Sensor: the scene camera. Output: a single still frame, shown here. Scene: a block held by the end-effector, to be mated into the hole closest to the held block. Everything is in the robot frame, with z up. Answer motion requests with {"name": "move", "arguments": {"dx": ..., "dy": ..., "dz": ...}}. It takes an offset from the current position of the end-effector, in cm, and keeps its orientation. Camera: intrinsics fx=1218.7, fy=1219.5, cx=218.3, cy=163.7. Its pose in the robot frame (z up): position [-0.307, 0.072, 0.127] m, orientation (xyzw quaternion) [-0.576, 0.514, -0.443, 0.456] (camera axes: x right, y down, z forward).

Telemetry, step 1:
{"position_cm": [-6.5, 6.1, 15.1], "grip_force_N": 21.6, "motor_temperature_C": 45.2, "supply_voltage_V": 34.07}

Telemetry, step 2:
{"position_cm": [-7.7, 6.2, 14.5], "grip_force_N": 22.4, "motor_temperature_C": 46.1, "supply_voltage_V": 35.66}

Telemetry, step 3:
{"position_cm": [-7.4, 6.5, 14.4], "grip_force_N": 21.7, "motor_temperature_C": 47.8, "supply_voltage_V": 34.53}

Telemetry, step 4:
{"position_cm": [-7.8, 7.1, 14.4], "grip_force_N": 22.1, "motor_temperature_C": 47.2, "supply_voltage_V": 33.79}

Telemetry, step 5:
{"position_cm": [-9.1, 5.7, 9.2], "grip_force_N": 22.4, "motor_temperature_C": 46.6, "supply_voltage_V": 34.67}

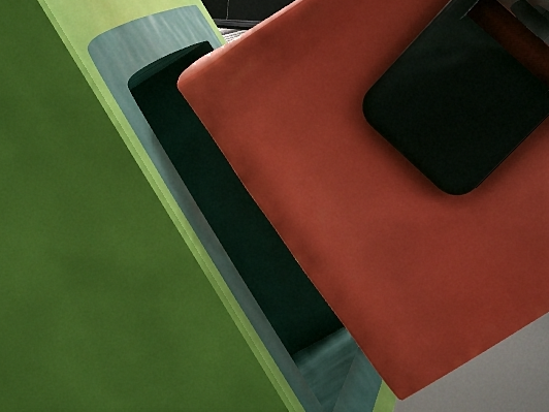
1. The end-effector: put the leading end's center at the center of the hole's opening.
{"name": "move", "arguments": {"dx": 0.3, "dy": 0.8, "dz": -0.2}}
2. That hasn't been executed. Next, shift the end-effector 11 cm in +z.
{"name": "move", "arguments": {"dx": 0.0, "dy": 0.0, "dz": 11.0}}
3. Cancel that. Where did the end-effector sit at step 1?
[-6.5, 6.1, 15.1]
